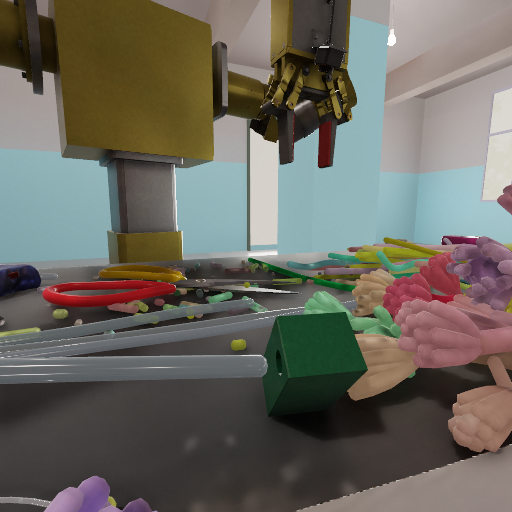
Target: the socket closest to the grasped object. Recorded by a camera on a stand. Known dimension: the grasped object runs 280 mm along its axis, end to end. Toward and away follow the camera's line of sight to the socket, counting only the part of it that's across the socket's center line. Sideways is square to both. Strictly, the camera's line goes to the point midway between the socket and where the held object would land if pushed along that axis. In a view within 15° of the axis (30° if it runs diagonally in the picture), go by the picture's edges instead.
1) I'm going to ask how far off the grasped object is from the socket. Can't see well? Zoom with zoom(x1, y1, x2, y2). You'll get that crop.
zoom(160, 270, 300, 410)
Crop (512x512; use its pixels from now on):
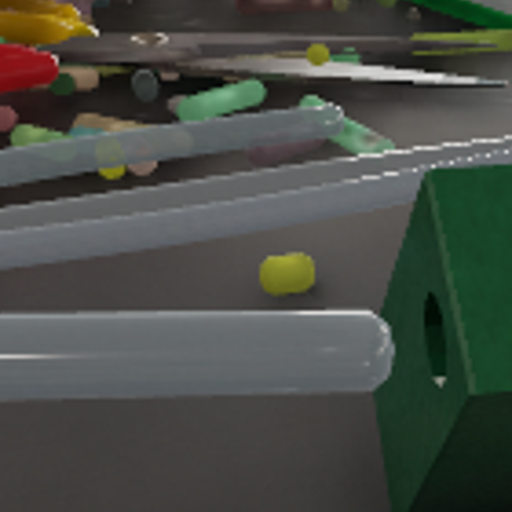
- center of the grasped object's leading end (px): (393, 349)
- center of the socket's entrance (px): (435, 338)
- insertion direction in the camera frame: [0.98, -0.03, 0.18]
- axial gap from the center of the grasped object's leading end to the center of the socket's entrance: 3.8 mm
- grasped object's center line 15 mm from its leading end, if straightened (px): (227, 365)
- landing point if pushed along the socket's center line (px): (434, 345)
